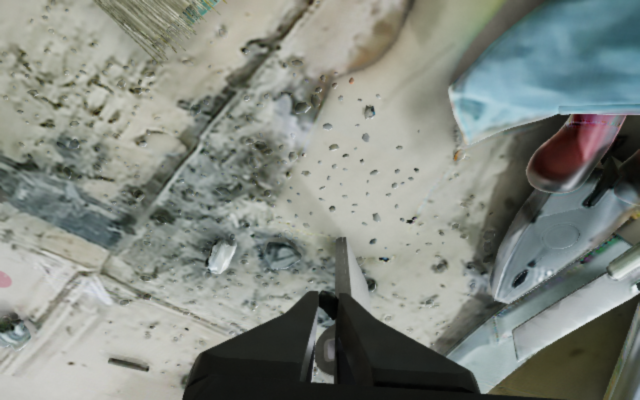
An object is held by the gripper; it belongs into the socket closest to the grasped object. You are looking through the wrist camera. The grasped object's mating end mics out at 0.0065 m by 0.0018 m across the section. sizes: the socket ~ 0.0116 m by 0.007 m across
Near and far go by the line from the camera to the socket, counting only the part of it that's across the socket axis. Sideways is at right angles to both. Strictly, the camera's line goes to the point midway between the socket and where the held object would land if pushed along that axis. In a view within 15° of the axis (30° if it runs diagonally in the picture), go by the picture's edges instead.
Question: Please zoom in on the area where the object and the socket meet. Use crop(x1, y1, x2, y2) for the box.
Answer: crop(280, 250, 400, 370)
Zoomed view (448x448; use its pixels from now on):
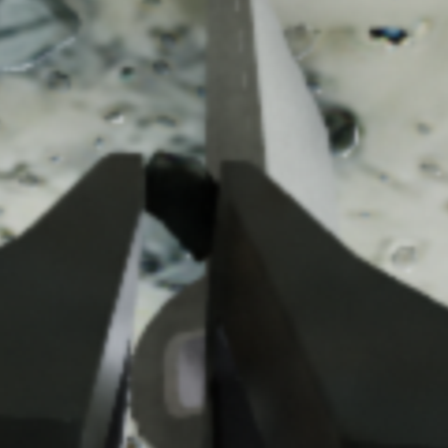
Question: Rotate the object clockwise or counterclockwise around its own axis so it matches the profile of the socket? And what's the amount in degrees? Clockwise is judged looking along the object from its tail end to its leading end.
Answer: counterclockwise, 3°
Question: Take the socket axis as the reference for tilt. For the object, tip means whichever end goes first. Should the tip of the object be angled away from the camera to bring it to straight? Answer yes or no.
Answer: yes
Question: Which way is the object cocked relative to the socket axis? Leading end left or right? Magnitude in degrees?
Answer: right, 1°
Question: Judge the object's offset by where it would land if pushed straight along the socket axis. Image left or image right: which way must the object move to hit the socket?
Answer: Image left
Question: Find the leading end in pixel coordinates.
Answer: (209, 255)
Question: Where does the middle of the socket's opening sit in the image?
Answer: (242, 361)
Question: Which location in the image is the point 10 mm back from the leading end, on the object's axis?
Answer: (165, 177)
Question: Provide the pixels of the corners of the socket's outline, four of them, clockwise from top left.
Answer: (177, 341), (305, 314), (310, 382), (178, 410)
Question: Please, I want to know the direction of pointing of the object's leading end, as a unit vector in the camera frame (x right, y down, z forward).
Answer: [0.37, 0.73, 0.58]
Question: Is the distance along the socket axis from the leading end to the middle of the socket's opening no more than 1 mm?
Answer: no
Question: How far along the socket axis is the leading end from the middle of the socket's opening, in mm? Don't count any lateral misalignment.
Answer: 13.8 mm
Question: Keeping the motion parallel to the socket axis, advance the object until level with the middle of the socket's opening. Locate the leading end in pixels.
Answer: (260, 351)
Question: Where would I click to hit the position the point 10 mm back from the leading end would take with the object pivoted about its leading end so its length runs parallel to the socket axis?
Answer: (170, 180)
